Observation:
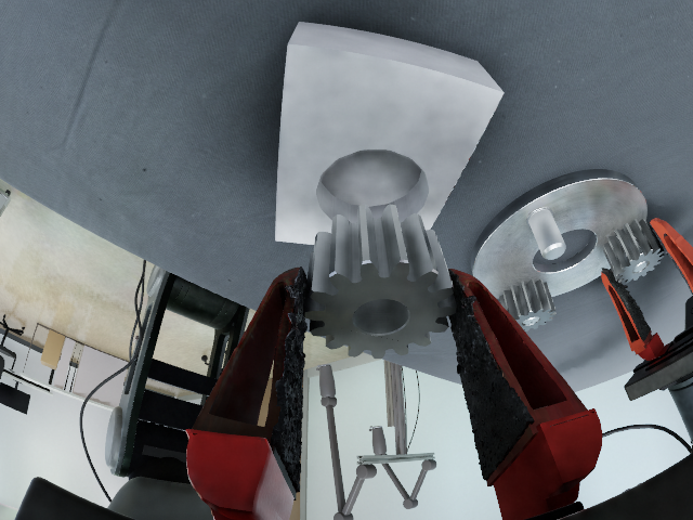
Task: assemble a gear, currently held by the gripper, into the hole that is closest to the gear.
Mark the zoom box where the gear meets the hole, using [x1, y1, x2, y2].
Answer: [210, 70, 530, 390]
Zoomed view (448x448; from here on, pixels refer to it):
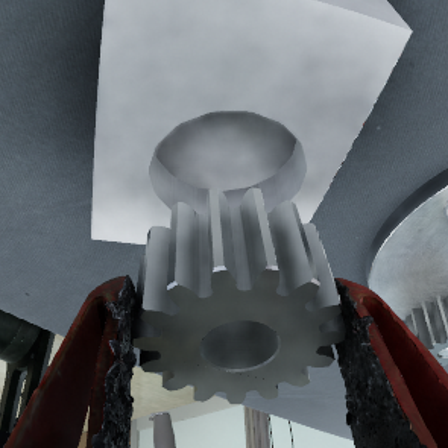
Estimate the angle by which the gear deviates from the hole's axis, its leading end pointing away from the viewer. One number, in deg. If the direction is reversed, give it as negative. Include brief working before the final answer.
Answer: If it were straight, the gear would be seen about 55° from end-on
It's seen about 41° from end-on
Its back end leans 55 - 41 = 14° toward the viewer, so its leading end points away from the viewer
Answer: 14
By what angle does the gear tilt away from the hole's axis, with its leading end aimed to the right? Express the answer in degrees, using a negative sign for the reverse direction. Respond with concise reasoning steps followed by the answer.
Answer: Leading end at (232, 263)
20 mm back along its center line: (238, 328)
If it were straight, that would be at (237, 341)
The difference has a component of 2.1 px to the right
At about 4.85 px/mm, that's 2.1 / 4.85 = 0.4 mm
Its back end leans asin(0.4 / 20) = 1° that way, so its leading end points to the left
Answer: -1
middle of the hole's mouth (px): (228, 174)
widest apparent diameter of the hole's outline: 157 px
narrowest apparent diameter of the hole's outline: 114 px
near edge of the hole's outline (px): (222, 110)
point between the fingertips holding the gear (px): (232, 302)
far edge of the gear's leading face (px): (236, 323)
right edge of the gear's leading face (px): (321, 255)
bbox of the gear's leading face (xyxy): [142, 186, 320, 324]
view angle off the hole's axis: 44°
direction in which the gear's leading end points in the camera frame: [0.00, -0.66, 0.75]
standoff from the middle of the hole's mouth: 30.4 mm
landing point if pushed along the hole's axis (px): (225, 173)
